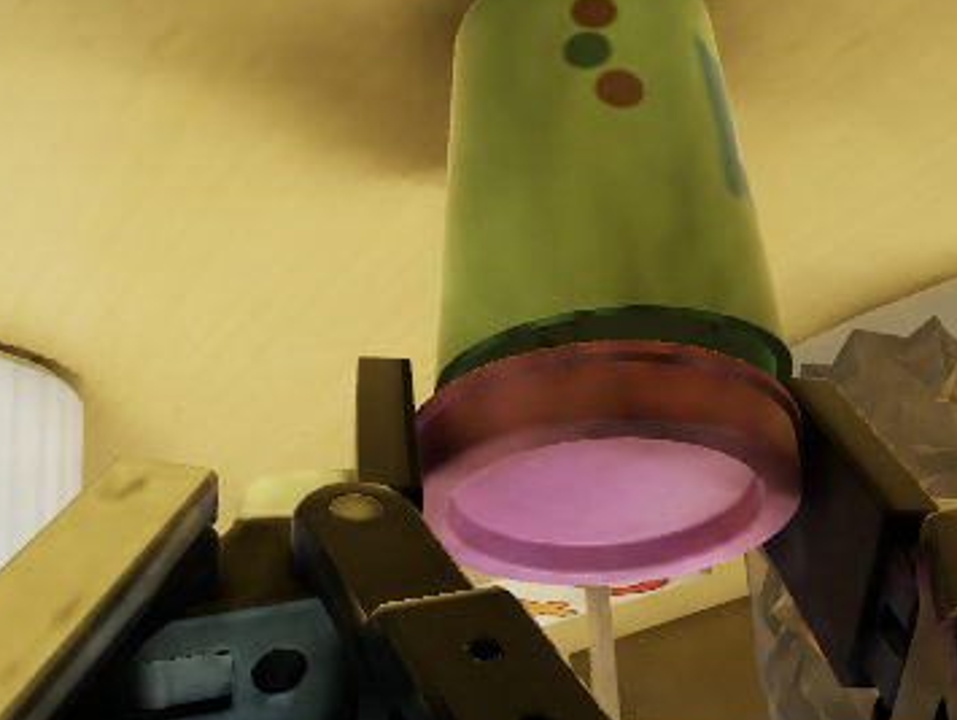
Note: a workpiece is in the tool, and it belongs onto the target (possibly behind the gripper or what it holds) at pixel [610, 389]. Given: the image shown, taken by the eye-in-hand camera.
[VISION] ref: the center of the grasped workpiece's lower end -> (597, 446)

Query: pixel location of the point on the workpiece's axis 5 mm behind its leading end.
(600, 482)

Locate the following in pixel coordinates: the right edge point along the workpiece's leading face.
(800, 429)

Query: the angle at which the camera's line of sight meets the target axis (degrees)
66

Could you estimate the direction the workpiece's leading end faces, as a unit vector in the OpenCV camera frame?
[0.00, -0.87, 0.50]

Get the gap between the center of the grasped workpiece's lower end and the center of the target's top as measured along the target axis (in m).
0.008

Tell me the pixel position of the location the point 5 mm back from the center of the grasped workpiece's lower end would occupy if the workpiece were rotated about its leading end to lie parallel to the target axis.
(600, 483)

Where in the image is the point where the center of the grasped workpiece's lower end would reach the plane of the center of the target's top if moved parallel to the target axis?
(592, 390)

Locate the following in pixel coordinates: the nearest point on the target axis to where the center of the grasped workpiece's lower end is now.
(615, 445)

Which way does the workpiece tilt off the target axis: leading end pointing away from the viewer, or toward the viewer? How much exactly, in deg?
6° away
